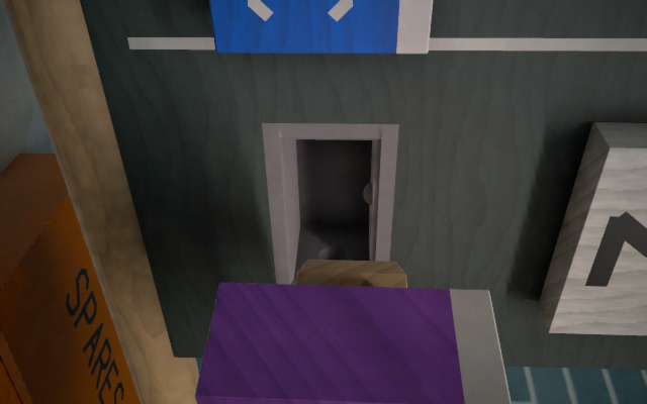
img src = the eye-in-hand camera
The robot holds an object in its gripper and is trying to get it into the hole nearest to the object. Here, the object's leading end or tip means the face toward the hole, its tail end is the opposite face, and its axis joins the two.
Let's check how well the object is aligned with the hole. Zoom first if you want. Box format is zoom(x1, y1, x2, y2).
zoom(160, 24, 540, 404)
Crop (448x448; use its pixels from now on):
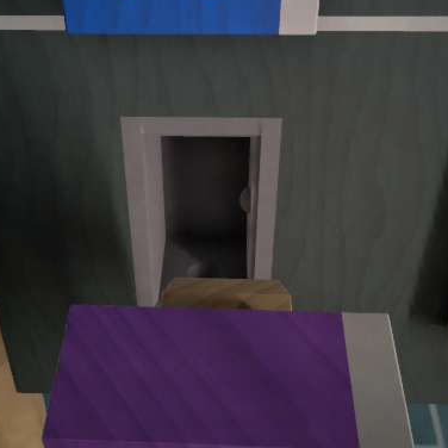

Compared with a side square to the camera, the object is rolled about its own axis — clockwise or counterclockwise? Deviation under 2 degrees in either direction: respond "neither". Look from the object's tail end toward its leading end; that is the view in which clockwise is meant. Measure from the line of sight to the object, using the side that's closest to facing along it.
neither

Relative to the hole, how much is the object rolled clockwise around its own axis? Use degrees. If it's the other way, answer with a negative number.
+0.4

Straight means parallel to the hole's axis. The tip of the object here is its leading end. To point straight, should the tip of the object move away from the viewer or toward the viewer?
away

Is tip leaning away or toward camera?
toward

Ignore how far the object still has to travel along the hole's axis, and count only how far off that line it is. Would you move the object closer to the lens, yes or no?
Yes

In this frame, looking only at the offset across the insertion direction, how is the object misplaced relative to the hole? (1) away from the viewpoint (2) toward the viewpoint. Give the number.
1

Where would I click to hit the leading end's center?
[224, 352]

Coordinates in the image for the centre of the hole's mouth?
[202, 229]

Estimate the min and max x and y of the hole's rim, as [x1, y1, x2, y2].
[144, 135, 259, 307]

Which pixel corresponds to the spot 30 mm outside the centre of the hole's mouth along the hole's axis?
[195, 346]

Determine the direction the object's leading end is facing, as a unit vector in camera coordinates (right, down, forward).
[0.05, -0.69, 0.72]

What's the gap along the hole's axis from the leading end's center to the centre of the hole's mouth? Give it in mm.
28.7 mm

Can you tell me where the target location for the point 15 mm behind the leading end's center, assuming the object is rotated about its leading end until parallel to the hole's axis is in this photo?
[222, 430]

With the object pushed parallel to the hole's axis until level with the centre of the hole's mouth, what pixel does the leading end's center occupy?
[225, 239]
